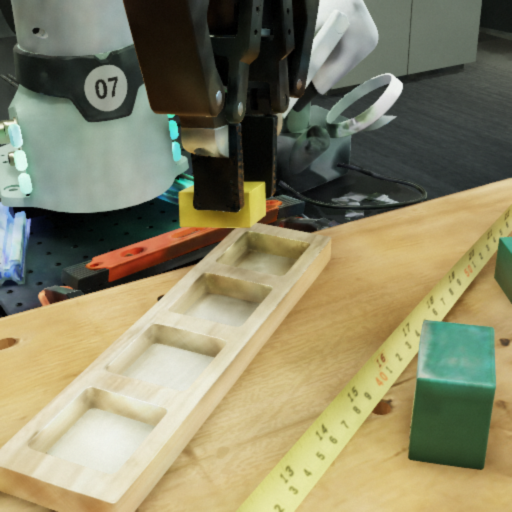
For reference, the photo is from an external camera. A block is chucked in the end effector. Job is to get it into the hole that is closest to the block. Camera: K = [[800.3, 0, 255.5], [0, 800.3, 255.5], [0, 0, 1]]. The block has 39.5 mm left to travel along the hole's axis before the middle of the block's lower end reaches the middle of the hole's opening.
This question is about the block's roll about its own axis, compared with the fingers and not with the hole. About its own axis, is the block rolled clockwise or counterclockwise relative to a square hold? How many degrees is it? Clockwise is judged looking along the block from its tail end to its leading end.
9.9° counterclockwise
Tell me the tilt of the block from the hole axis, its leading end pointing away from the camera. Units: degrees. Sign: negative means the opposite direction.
-13.6
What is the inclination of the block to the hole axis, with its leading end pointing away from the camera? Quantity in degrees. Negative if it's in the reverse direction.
-13.6
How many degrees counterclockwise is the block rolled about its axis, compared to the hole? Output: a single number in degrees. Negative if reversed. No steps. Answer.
9.6
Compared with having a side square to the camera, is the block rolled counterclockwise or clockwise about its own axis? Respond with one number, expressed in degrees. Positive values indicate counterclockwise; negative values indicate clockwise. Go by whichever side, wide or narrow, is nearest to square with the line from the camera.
-17.6
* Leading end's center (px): (224, 221)
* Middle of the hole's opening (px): (221, 298)
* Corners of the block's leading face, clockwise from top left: (179, 227), (199, 215), (266, 215), (250, 228)
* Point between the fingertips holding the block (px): (233, 204)
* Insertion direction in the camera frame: [0.02, 0.89, 0.46]
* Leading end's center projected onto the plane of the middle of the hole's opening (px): (227, 297)
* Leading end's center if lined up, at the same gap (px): (217, 222)
